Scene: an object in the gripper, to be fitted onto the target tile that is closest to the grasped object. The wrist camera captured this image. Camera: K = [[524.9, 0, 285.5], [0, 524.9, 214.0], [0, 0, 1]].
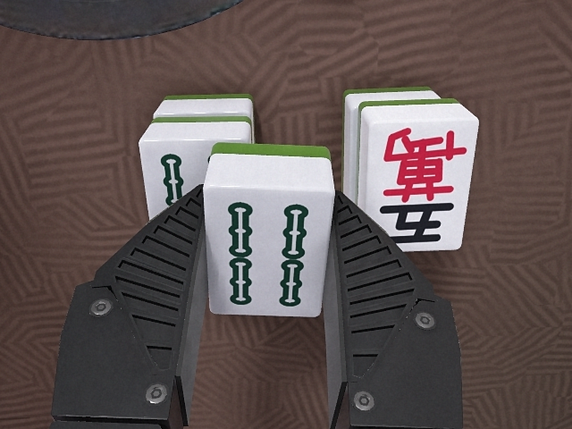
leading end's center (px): [269, 209]
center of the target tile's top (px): [199, 207]
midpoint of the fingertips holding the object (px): [268, 217]
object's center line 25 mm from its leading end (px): [267, 258]
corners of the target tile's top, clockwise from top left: [136, 138], [249, 137], [254, 268], [155, 270]
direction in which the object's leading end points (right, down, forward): [0.00, -0.58, 0.81]
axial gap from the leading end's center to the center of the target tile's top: 5.3 mm
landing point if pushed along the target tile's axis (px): [269, 202]

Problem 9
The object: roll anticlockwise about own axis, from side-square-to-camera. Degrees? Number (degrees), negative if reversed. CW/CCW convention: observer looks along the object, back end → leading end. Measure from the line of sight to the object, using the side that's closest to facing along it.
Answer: 1

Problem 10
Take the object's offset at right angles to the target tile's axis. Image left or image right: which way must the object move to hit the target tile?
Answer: Image left

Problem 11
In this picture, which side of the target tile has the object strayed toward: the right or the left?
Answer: It has strayed toward the right.

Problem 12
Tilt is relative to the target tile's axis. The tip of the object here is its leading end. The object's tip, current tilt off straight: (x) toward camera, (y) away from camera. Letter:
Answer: x

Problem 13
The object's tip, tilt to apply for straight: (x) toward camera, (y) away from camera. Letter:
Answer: y

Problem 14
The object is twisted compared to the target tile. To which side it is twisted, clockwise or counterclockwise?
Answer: Clockwise

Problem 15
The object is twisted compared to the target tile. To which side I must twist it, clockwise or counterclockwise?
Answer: Counterclockwise

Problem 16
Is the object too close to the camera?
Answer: Yes.

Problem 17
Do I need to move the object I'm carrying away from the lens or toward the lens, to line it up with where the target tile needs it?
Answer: I need to move it away from the lens.
